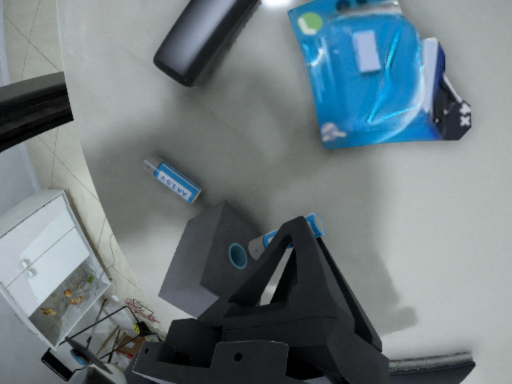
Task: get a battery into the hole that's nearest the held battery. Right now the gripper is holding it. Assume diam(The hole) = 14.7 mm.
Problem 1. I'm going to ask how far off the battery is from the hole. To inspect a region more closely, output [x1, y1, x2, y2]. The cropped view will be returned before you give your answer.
[200, 210, 300, 310]
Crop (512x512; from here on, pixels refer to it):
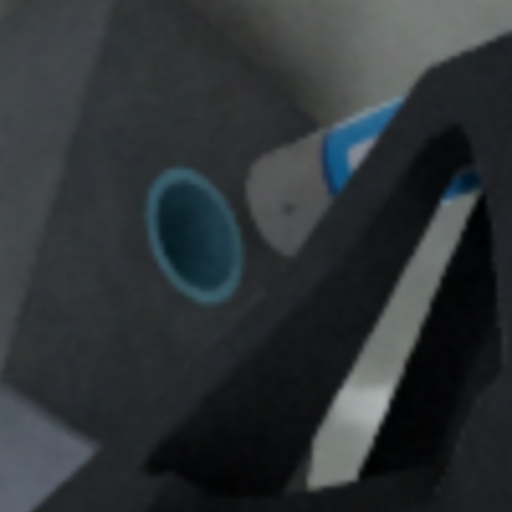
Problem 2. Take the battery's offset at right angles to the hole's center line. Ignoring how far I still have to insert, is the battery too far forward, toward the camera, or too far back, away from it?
It's too far back.
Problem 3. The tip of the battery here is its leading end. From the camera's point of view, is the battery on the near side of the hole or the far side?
The far side.
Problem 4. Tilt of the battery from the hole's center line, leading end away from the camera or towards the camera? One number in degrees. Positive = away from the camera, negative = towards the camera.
1
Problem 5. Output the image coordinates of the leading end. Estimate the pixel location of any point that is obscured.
[274, 210]
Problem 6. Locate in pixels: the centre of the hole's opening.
[196, 235]
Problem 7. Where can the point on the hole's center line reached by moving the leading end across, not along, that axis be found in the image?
[232, 221]
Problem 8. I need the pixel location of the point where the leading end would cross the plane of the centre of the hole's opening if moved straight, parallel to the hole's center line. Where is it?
[238, 223]
